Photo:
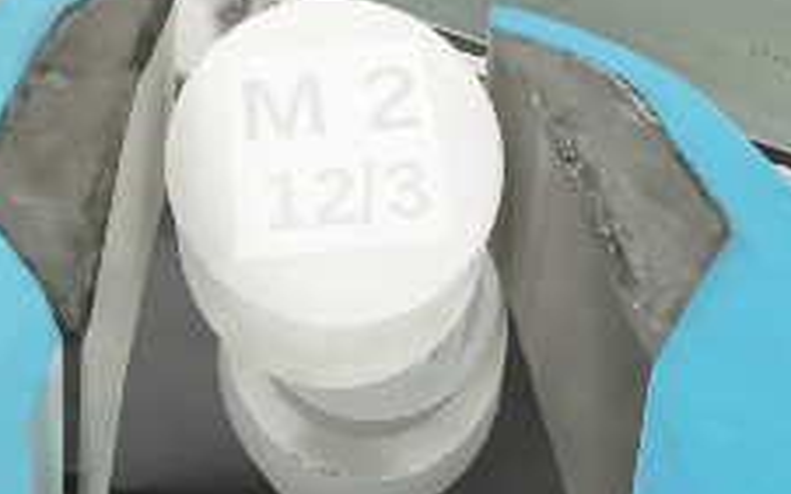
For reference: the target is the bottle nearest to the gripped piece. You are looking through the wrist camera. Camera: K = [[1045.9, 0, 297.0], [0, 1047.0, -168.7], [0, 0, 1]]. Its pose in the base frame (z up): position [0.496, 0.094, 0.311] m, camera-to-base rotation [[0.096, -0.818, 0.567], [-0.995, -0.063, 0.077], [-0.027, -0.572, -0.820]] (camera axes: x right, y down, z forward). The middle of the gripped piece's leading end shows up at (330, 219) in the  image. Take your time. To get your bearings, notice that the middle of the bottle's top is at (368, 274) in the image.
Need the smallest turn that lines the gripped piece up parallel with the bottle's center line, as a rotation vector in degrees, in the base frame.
[-1, -3, 0]

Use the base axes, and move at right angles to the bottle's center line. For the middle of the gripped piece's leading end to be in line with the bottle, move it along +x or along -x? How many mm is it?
5.7 mm -x

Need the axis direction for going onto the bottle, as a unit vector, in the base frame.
[0.00, 0.00, -1.00]

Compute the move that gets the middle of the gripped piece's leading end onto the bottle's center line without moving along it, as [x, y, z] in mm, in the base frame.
[-5.7, -5.7, 0.0]

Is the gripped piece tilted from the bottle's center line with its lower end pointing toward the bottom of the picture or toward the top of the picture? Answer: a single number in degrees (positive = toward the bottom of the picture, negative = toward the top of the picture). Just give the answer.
3

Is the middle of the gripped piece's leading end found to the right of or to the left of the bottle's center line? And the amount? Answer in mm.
5.1 mm left

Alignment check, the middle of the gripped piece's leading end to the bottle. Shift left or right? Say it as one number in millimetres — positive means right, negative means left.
5.1

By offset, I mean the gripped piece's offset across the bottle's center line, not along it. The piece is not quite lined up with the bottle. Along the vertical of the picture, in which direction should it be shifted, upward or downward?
Downward

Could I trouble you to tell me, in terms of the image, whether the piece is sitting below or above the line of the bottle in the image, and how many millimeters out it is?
Above, 6.2 mm
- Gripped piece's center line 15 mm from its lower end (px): (332, 179)
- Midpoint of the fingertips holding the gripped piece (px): (333, 52)
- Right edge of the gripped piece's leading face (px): (482, 219)
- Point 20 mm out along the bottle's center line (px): (373, 237)

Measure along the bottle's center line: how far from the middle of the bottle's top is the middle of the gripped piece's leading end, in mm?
Hard to tell from nearly end-on: probably 0 to 10 mm. A side view would settle it.
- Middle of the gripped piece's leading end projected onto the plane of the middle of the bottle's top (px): (330, 227)
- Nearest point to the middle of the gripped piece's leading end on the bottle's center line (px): (369, 267)
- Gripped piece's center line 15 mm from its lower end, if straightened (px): (330, 187)
